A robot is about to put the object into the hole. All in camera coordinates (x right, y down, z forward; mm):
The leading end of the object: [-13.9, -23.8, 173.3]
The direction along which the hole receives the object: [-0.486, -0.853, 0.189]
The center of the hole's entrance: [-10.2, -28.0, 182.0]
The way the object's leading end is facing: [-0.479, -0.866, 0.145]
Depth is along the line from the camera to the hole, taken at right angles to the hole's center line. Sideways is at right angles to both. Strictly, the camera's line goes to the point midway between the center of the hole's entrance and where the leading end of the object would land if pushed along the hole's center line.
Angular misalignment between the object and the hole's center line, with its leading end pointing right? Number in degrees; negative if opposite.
1
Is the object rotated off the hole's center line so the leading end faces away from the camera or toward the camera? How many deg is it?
3 deg toward
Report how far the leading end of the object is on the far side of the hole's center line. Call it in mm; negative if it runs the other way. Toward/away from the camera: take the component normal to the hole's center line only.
-8.3
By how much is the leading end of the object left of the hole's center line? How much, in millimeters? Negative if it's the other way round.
5.2
